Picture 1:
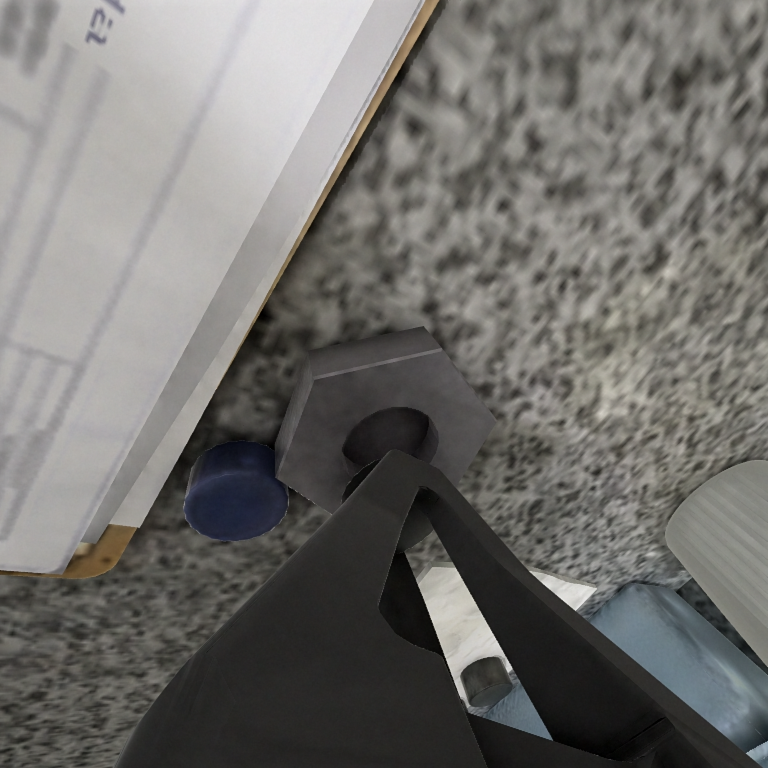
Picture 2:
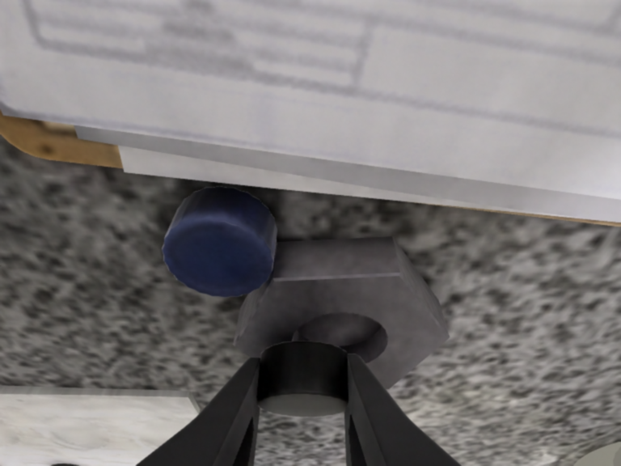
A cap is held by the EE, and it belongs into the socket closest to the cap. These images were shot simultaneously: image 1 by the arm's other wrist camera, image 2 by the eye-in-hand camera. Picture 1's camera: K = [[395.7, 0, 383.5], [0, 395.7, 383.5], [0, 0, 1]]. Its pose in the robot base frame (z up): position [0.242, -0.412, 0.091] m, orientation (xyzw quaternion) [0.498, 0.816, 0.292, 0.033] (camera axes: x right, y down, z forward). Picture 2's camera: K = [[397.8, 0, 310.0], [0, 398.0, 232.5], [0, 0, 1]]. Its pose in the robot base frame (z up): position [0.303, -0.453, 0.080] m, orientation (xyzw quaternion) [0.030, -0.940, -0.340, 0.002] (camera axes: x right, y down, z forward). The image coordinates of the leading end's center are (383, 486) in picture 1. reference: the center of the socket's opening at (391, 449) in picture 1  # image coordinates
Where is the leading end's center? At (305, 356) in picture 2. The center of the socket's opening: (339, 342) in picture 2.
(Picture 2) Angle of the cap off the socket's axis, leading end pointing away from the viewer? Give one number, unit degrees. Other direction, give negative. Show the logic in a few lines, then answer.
Leading end at (305, 356)
10 mm back along its center line: (303, 394)
If it were straight, that would be at (304, 390)
The difference has a component of 4.5 px away from the viewer
At about 1.98 px/mm, that's 4.5 / 1.98 = 2.3 mm
Its back end leans asin(2.3 / 10) = 13° that way, so its leading end points toward the viewer
Answer: -13

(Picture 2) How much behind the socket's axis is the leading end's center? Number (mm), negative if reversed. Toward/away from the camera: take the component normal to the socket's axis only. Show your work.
Picture 2: leading end at (305, 356), socket at (339, 342)
Picture 1: leading end at (383, 486), socket at (391, 449)
Let g be the gap along the axis, d the offset away from picture 2's camera, and s the offset to the right in picture 2
s ≈ -9.7 mm
In picture 2 it looks 3.4 mm out along the axis: 0.82 g + 0.57 d + 0.03 s = 3.4
In picture 1 it looks -5.7 mm across the axis (right is positive): 0.73 d + 0.68 s = -5.7
Solving: g = 3.6 mm, d = 1.2 mm
Answer: 1.2
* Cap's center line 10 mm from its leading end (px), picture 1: (400, 516)
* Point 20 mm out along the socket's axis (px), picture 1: (414, 507)
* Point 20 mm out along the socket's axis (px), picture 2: (343, 413)
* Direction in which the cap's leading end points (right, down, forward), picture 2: [0.02, -0.80, 0.60]
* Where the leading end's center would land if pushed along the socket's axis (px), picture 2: (305, 345)
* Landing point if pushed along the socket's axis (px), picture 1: (380, 477)

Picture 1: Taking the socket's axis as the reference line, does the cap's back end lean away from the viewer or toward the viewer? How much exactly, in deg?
9° away

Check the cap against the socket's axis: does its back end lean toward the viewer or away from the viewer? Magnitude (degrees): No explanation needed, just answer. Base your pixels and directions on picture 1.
9° away
